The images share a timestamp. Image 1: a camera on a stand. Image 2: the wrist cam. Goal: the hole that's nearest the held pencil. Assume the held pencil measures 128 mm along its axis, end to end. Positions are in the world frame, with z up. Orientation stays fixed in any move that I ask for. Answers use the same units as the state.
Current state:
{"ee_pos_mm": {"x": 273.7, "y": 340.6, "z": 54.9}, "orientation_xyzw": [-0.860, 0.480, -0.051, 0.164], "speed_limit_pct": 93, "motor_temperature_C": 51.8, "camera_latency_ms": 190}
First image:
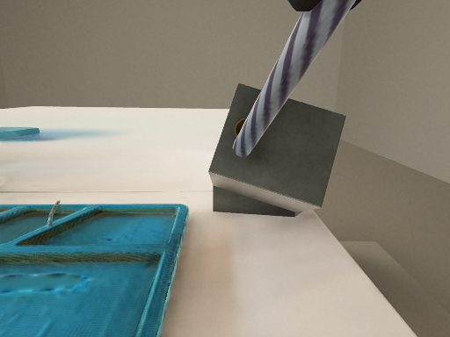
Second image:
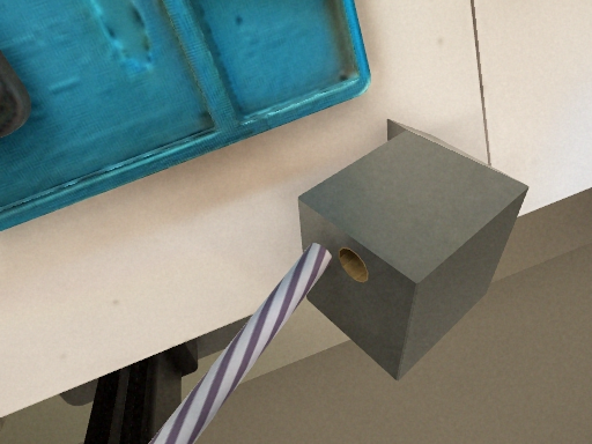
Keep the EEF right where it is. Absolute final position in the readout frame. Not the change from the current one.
{"x": 273.7, "y": 340.6, "z": 54.9}
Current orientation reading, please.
[-0.860, 0.480, -0.051, 0.164]
